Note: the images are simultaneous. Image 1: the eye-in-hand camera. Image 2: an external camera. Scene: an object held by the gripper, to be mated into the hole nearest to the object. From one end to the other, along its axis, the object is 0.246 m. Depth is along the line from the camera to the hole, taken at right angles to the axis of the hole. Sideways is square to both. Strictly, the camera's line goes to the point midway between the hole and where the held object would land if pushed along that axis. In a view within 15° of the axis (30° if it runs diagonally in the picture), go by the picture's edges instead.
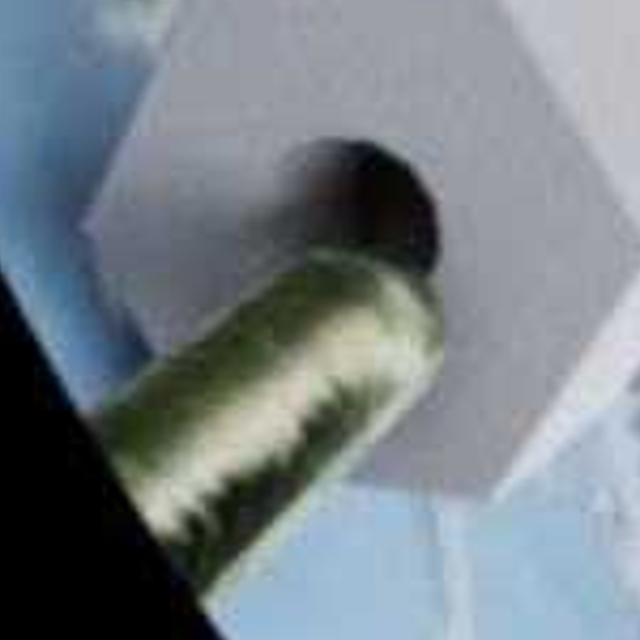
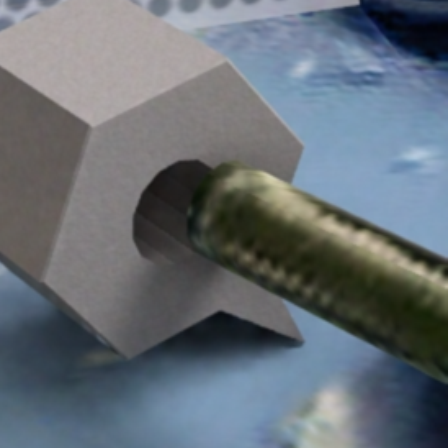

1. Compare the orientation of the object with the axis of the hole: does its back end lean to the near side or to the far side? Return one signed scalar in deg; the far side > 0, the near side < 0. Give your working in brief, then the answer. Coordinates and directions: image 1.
If it were straight, the object would be seen about 28° from end-on
It's seen about 28° from end-on
Its back end leans 28 - 28 = 0°
Answer: 0

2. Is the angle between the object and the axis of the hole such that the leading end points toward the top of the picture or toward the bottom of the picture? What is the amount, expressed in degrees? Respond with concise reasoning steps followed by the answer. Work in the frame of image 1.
Leading end at (350, 327)
50 mm back along its center line: (190, 473)
If it were straight, that would be at (159, 433)
The difference has a component of 48.8 px toward the bottom of the picture
At about 9.05 px/mm, that's 48.8 / 9.05 = 5.4 mm
Its back end leans asin(5.4 / 50) = 6° that way, so its leading end points toward the top of the picture
Answer: up, 6 deg

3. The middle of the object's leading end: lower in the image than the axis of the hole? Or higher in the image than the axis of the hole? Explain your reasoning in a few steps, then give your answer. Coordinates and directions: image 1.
Leading end at (350, 327), hole at (337, 237)
Gap along the axis ≈ 2.5 mm
Pushed straight in, it lands at (358, 323)
Its miss has a component of 86.1 px toward the bottom of the picture
Scale that way ≈ 7.54 px/mm
Offset = 86.1 / 7.54 = 11.4 mm
Answer: lower
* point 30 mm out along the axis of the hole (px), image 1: (229, 287)
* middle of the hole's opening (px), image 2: (177, 212)
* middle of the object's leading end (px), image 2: (222, 209)
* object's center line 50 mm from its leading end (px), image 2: (373, 284)
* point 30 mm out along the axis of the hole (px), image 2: (254, 264)
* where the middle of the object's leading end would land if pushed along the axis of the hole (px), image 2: (215, 205)

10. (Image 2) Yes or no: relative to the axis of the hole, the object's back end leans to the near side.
no
